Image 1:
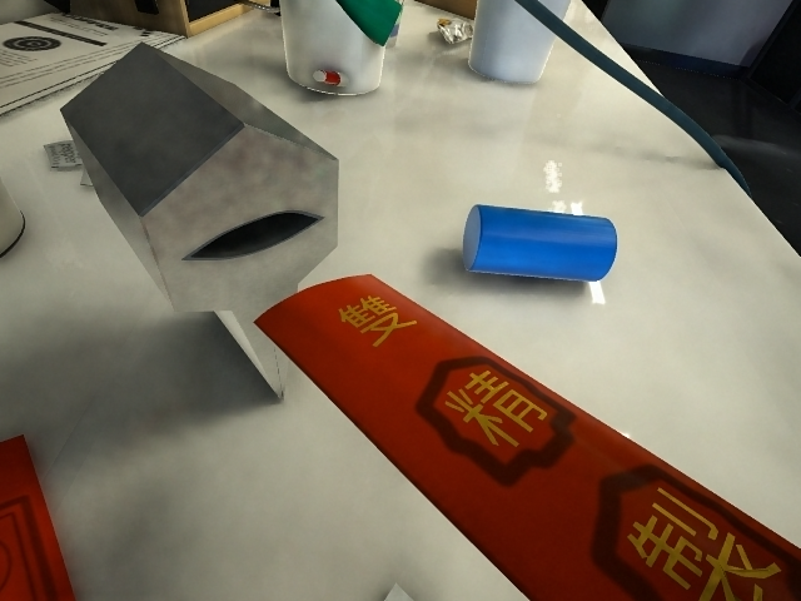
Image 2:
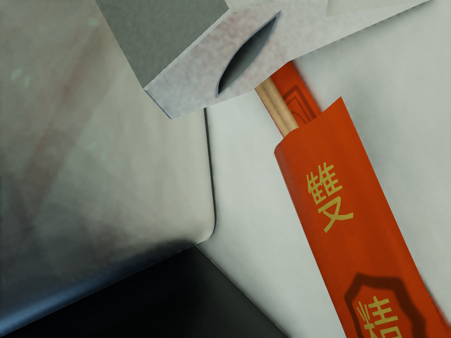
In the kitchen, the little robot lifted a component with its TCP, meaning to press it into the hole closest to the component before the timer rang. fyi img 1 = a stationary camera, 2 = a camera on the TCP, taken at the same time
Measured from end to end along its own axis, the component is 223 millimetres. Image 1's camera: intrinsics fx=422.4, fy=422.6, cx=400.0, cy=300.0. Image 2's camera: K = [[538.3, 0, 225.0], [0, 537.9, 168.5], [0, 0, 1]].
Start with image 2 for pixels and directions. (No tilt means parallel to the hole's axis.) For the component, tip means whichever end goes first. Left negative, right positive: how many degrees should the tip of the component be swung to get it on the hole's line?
-8°
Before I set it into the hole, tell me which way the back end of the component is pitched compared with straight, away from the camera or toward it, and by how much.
Toward the camera by 7°
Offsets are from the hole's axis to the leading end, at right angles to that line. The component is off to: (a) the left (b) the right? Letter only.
b
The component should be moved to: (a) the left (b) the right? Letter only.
a
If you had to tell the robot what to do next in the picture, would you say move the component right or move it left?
I'd say move it left.
